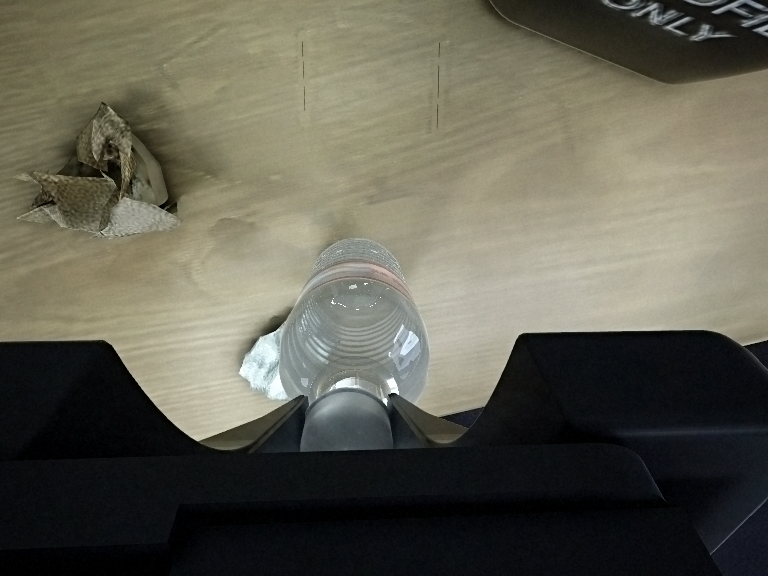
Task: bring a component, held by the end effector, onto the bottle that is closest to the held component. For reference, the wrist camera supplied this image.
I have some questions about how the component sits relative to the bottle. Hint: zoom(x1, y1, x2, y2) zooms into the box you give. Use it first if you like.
zoom(270, 360, 410, 500)
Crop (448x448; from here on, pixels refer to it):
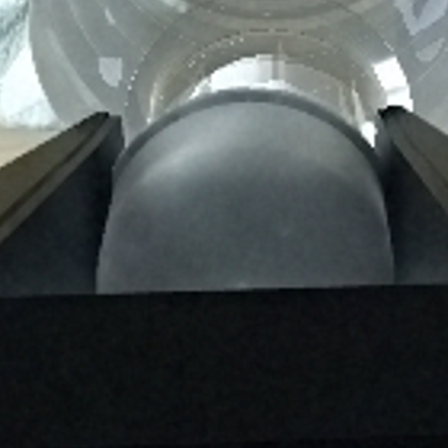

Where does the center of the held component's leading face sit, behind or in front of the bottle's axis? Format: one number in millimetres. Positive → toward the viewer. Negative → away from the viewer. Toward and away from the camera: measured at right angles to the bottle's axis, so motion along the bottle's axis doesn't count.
-2.5

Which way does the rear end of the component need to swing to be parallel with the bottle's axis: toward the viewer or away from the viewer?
Away

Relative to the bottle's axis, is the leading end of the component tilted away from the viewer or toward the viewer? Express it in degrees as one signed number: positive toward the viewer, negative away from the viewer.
-5

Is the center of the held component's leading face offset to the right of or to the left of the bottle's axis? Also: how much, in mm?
1.7 mm left

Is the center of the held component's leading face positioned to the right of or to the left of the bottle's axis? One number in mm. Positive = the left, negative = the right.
1.7
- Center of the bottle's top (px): (268, 180)
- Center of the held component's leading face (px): (248, 228)
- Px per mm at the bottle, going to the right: 10.2
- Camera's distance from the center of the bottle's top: 14.9 cm
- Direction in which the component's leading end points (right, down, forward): [-0.06, -0.16, 0.99]
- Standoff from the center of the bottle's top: 4.7 mm
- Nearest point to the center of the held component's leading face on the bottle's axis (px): (267, 205)
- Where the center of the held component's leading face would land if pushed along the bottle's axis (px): (250, 202)
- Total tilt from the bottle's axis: 5 degrees
